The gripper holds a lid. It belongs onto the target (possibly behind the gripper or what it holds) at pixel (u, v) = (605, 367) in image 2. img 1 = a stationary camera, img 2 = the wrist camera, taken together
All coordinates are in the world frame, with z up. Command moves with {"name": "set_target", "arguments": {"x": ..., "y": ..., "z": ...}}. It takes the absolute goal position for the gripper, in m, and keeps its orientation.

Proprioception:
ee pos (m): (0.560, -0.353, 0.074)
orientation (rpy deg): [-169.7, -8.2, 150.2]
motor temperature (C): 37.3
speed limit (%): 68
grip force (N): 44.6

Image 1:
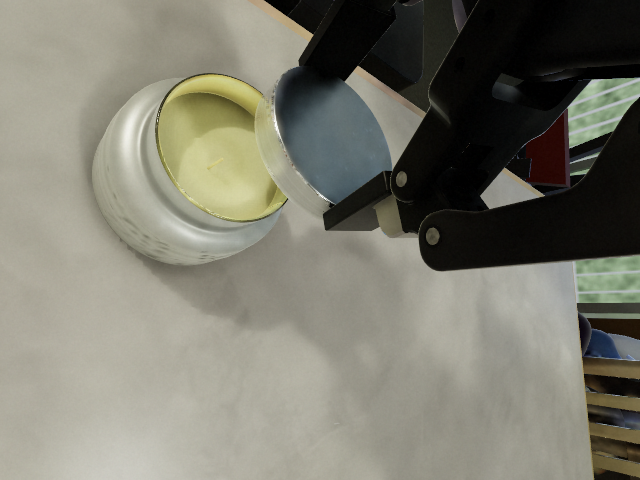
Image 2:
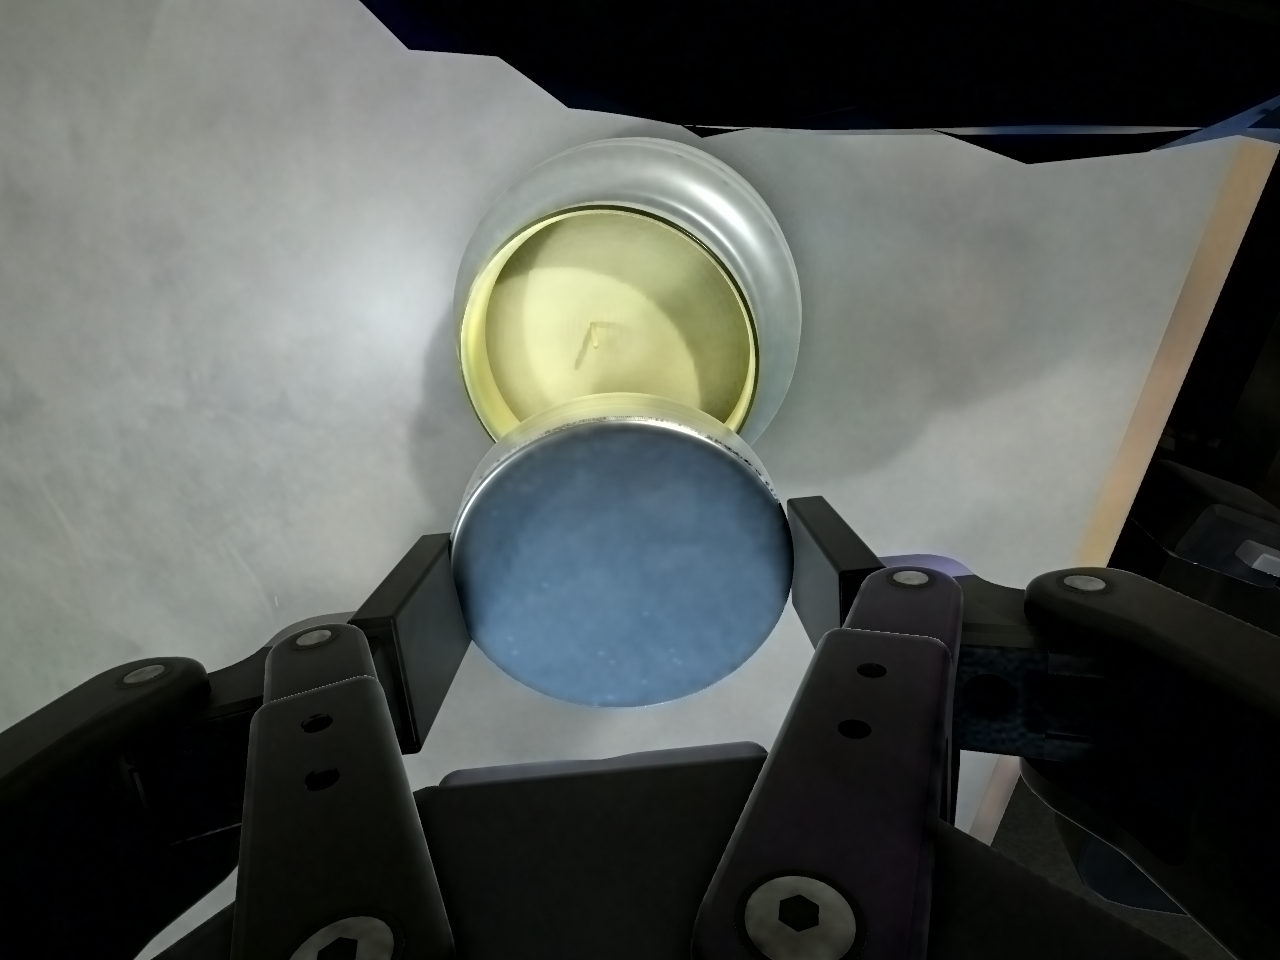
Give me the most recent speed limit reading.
68%
